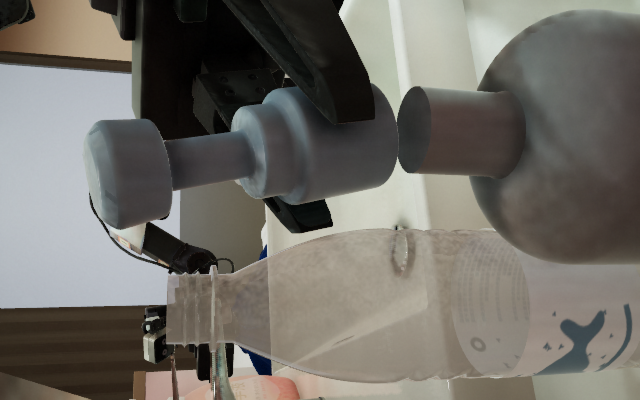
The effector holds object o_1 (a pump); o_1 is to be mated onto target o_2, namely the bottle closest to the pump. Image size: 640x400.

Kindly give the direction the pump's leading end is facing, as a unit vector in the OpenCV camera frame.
[0.86, -0.18, 0.47]
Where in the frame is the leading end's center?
(366, 134)
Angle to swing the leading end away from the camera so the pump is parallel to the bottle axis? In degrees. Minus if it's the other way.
-15
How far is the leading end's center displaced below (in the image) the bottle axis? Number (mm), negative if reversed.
2
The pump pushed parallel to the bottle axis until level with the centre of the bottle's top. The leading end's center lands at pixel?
(406, 136)
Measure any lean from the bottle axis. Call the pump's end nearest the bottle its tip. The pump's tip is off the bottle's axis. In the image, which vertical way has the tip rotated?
Up
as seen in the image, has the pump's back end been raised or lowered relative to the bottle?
it's been lowered.
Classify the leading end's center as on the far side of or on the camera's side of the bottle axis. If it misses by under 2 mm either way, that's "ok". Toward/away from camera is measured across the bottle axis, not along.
Far side
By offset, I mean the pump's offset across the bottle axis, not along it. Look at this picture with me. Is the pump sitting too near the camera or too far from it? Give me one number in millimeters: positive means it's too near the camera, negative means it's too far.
-4 mm
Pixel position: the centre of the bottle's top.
(412, 130)
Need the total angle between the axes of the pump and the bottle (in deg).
18
